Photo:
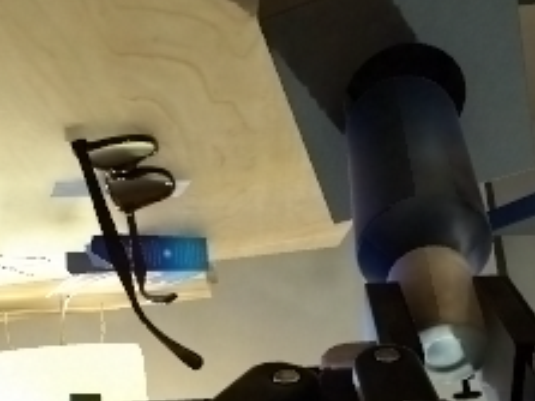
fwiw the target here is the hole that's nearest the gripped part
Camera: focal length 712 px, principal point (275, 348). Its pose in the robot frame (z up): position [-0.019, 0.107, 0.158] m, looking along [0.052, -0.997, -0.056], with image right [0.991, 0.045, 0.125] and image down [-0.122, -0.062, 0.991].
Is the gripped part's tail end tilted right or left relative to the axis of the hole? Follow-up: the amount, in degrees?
right, 1°

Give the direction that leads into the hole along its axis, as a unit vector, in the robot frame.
[0.14, -0.64, -0.75]

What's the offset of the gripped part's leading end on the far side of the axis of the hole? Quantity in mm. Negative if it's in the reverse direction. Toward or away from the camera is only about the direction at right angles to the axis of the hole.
6

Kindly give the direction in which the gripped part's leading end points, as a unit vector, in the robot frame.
[0.14, -0.66, -0.74]

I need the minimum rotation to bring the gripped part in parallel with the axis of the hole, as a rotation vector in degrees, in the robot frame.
[1, 0, 0]

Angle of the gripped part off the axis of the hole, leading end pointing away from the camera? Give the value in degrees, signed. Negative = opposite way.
1

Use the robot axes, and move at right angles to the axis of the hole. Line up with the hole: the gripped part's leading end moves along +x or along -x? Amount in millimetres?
+x, 1 mm
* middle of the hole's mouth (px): (404, 101)
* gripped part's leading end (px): (400, 124)
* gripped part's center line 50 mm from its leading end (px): (420, 212)
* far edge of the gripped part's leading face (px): (409, 169)
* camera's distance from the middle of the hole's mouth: 24.7 cm
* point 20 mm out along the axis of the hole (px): (411, 133)
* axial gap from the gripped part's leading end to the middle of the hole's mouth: 3 mm
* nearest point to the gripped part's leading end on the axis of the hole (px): (405, 106)
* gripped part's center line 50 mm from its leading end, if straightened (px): (417, 216)
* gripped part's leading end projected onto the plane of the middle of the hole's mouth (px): (399, 120)
